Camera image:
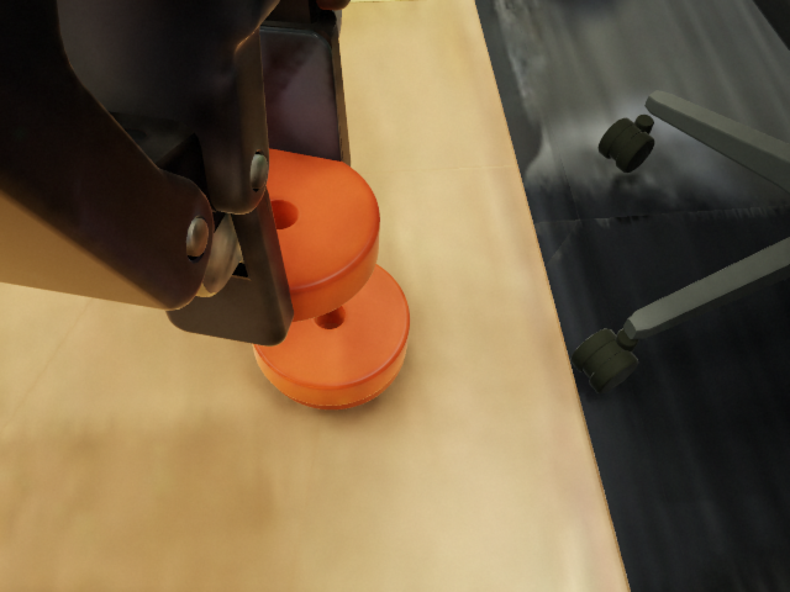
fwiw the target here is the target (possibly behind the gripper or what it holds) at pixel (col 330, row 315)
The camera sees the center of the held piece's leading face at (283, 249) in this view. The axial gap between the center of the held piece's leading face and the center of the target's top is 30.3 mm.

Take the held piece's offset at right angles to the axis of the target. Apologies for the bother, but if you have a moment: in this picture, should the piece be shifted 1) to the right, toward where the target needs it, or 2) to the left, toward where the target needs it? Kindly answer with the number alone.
1
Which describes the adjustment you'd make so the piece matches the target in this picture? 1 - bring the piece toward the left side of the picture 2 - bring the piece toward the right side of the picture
2
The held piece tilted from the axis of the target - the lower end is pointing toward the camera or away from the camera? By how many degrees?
5° toward
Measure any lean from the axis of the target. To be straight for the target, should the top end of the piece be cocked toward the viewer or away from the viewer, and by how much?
Toward the viewer, 5°
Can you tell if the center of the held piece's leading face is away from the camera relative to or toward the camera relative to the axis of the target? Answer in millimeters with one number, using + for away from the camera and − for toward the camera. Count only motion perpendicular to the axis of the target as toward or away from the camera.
-2.3
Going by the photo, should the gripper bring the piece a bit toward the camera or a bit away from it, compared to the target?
A bit away from the camera, 2.3 mm.
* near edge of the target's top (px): (336, 388)
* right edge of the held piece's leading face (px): (378, 243)
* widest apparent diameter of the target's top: 162 px
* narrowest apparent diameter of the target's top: 137 px
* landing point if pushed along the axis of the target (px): (292, 326)
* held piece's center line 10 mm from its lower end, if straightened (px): (280, 217)
